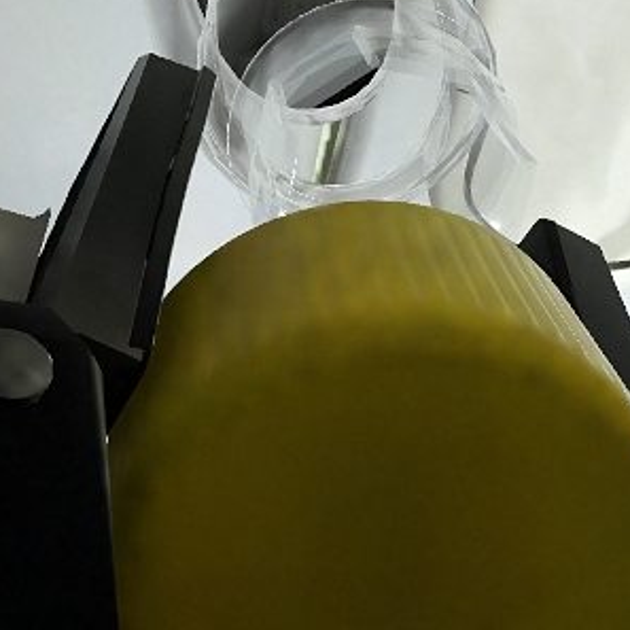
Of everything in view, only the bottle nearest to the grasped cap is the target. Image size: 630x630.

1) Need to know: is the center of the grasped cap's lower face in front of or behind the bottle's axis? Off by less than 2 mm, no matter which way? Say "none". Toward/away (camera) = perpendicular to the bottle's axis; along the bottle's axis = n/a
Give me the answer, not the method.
Behind
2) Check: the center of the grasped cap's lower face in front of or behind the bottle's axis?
Behind
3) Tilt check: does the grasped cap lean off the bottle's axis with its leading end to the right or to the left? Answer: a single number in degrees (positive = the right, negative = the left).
0
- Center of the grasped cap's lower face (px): [358, 428]
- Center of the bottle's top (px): [396, 193]
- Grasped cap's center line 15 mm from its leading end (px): [395, 582]
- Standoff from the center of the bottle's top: 30.5 mm
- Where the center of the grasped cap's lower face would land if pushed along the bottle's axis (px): [318, 249]
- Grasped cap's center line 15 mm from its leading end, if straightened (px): [393, 582]
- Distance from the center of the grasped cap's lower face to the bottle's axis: 9.8 mm
